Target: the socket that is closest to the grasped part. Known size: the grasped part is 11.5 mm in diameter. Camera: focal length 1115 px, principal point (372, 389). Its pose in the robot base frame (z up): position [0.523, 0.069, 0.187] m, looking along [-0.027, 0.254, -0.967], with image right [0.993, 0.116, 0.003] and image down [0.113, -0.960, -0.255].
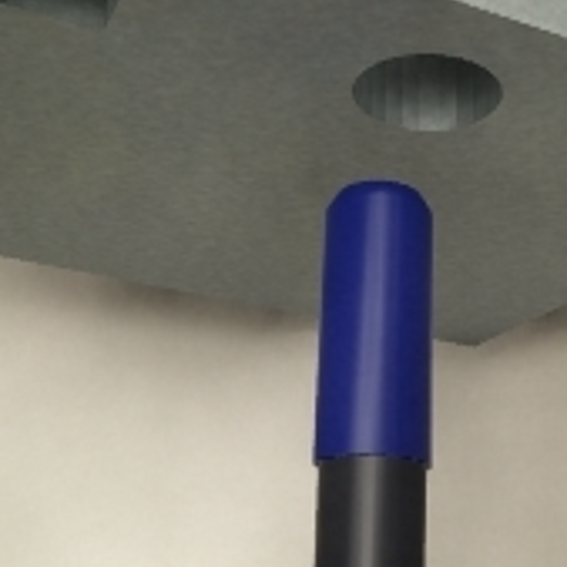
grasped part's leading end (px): (379, 199)
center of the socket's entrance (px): (427, 94)
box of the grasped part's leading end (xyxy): [327, 176, 430, 219]
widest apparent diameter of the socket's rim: 150 px
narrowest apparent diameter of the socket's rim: 77 px
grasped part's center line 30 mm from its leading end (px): (371, 486)
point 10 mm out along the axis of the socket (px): (424, 186)
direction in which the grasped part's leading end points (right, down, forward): [0.03, -0.97, 0.26]
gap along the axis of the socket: 9.2 mm
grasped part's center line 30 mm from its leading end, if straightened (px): (366, 486)
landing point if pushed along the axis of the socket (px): (382, 118)
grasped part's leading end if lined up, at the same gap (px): (424, 178)
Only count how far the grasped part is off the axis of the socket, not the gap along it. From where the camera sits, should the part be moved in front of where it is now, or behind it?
in front
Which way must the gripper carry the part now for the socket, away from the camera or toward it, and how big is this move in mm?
Toward the camera, 5.2 mm.
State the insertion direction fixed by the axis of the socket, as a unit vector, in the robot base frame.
[-0.07, 1.00, 0.00]
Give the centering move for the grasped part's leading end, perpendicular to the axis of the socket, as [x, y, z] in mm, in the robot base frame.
[4.4, 0.3, 5.3]
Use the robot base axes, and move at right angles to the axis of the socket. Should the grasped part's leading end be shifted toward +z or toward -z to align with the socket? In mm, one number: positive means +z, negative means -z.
5.3
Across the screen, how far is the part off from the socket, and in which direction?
4.5 mm to the left
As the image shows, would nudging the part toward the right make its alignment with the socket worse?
No
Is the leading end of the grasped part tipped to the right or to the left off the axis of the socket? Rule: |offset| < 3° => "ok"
ok
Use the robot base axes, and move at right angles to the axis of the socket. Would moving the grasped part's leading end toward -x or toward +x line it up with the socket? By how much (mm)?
+x, 4.4 mm
